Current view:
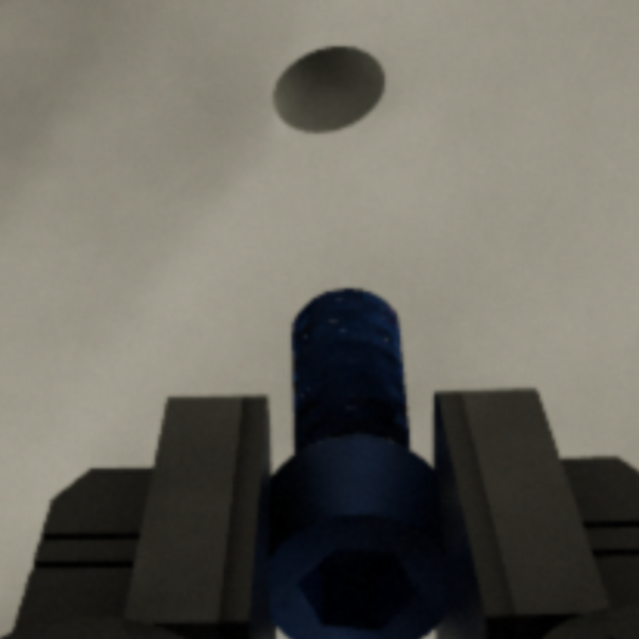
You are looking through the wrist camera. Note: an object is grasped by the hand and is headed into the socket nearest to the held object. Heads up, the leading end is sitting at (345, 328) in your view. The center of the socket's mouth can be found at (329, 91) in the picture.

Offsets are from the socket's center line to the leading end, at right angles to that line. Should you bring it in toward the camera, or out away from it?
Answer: In toward the camera
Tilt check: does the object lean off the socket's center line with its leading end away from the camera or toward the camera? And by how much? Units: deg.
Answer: 15 degrees away
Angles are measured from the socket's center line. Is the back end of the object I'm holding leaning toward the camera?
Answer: Yes.
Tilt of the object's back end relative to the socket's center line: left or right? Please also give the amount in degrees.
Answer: 9 degrees left
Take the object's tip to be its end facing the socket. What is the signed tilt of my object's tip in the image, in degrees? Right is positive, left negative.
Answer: 9°
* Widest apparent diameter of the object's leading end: 108 px
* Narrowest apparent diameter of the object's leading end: 87 px
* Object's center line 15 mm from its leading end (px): (350, 456)
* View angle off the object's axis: 36 degrees
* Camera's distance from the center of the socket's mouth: 19.0 cm
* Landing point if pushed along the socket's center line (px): (286, 144)
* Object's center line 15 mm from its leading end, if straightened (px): (395, 483)
